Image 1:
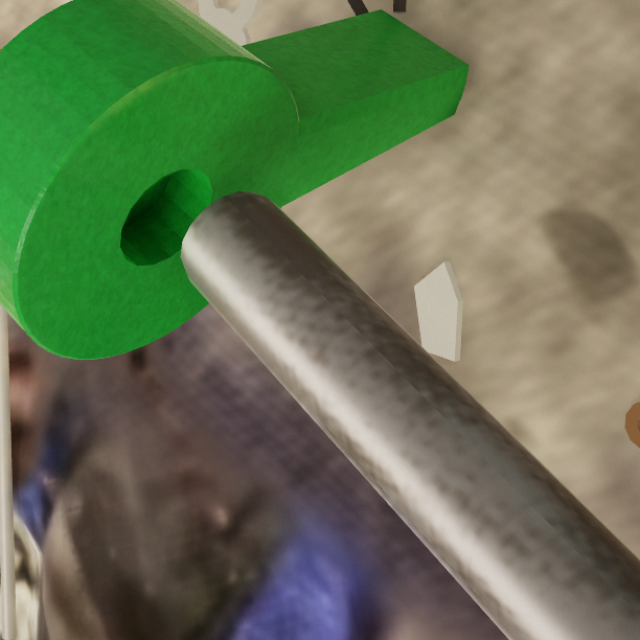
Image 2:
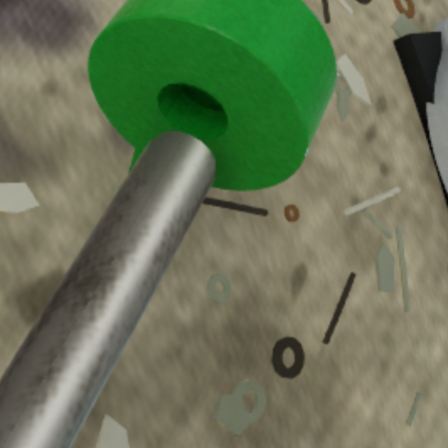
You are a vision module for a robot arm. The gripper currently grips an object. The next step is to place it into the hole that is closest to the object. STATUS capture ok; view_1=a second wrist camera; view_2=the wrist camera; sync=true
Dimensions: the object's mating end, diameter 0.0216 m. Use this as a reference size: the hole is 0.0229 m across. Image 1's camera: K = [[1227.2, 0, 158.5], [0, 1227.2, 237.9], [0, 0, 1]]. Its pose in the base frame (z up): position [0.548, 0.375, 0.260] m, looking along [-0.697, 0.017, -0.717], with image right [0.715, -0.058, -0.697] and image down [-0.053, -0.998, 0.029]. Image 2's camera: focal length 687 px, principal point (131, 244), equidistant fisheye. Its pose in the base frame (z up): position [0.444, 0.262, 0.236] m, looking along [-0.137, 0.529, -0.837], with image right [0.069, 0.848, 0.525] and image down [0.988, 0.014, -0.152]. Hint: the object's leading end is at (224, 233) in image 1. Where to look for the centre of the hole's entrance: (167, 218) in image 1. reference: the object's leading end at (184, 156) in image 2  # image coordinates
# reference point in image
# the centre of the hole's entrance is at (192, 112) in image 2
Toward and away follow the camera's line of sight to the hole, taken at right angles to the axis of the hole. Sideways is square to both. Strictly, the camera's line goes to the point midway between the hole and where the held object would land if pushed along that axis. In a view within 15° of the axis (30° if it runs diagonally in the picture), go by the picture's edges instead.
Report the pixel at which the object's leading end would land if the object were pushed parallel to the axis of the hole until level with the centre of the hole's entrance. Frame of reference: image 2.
(202, 124)
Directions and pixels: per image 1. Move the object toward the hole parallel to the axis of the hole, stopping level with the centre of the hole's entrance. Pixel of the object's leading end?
(180, 195)
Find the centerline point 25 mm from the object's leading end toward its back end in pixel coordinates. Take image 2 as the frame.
(148, 218)
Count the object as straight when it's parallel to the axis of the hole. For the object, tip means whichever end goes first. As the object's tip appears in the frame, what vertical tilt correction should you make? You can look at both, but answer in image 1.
Tip tilted down
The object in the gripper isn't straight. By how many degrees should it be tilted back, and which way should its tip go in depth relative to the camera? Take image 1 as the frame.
4°, tip toward the camera
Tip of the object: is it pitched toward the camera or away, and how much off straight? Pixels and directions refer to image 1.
Away, 4°
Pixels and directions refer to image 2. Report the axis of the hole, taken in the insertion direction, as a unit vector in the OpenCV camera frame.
[0.45, -0.78, 0.43]
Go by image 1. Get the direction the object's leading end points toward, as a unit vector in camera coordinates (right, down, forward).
[-0.53, -0.59, 0.61]
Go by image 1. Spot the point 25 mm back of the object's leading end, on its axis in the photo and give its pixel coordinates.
(302, 315)
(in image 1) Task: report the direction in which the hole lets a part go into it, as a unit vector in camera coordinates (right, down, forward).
[-0.61, -0.56, 0.57]
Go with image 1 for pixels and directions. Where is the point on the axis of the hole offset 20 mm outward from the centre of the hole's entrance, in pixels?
(231, 275)
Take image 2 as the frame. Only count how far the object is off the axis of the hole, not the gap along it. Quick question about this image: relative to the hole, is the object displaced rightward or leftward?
It's displaced rightward.
